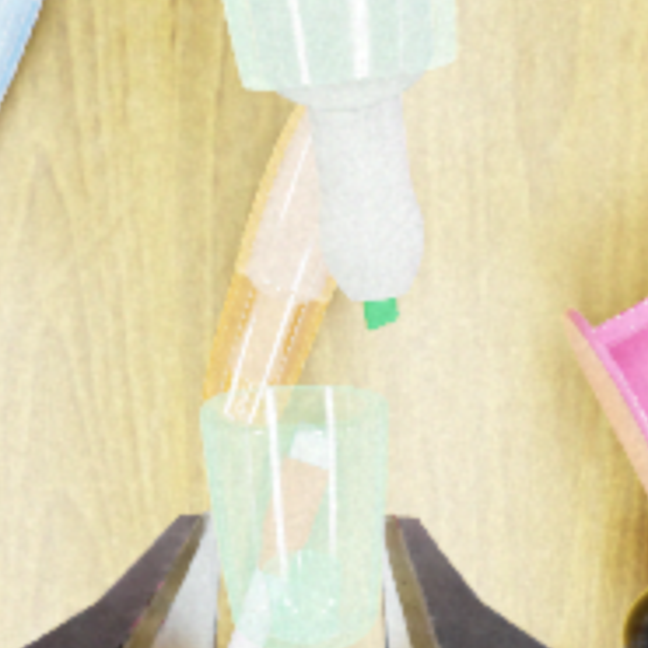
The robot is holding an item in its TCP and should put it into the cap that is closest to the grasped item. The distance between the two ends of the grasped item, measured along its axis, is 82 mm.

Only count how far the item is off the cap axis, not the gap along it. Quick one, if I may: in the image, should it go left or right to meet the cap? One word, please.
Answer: left
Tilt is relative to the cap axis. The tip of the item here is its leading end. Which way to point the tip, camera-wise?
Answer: Toward the camera.
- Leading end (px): [383, 329]
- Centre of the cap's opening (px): [294, 406]
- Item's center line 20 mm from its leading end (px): [363, 178]
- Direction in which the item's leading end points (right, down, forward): [0.11, 0.87, 0.47]
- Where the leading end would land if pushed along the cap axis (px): [383, 406]
